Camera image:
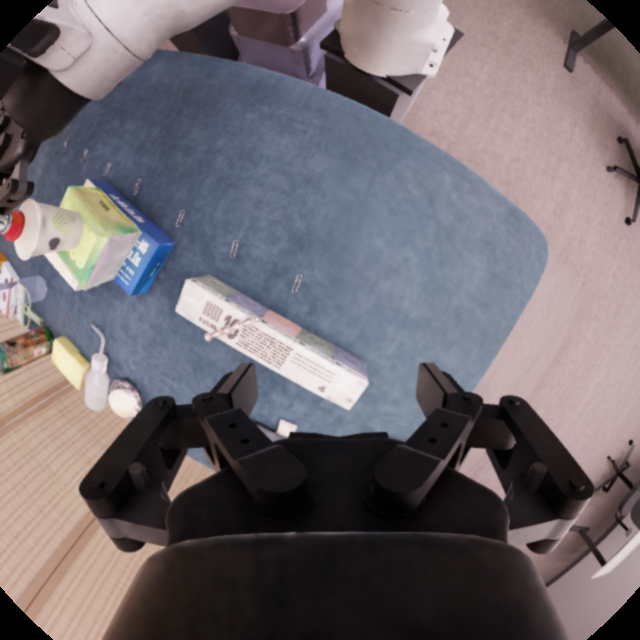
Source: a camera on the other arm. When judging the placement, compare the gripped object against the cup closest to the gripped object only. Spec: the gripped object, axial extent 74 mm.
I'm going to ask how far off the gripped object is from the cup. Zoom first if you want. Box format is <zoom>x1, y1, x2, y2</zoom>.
<zoom>0, 180, 130, 310</zoom>
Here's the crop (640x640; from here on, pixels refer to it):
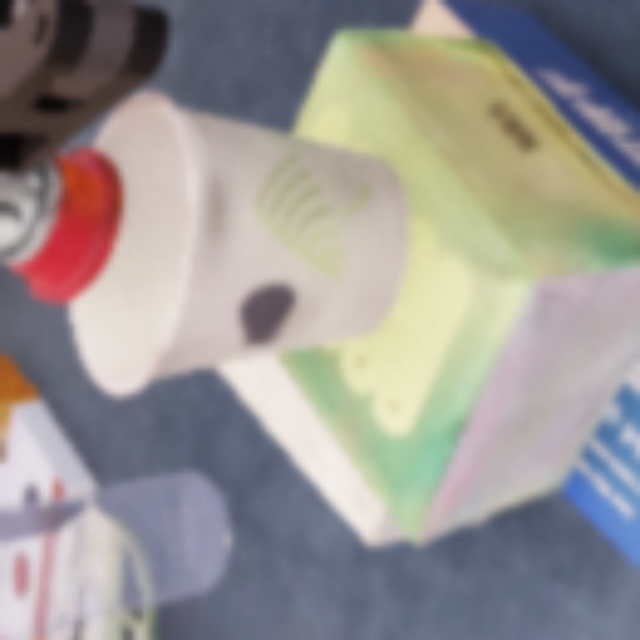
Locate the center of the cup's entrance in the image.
(126, 243)
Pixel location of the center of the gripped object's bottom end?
(79, 227)
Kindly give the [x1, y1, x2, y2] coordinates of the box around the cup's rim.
[71, 103, 189, 383]
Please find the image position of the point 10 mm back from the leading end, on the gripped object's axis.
(54, 218)
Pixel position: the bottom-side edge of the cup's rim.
(118, 384)
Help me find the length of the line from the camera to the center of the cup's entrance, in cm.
41.4 cm
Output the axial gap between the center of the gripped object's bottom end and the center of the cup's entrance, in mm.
13.5 mm
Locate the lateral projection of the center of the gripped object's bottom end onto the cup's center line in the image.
(84, 244)
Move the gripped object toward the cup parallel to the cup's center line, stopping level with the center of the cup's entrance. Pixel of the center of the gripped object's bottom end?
(120, 226)
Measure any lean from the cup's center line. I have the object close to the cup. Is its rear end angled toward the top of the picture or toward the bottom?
Top
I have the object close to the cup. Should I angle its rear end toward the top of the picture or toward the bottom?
Bottom
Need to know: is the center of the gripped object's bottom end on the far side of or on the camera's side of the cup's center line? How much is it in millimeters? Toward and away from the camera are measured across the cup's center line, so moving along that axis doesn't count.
Hard to tell from this view: somewhere between 0.0 mm and 12.0 mm to the far side. I'd look again from closer, or from another side.
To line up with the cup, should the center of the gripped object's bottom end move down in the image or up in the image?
down
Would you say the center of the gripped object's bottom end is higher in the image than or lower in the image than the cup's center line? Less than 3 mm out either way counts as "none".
higher
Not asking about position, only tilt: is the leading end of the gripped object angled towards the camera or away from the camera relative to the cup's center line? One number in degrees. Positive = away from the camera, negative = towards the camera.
+14.5
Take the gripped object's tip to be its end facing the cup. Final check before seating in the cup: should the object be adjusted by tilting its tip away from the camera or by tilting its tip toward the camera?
It should be adjusted by tilting its tip 14.5° toward the camera.
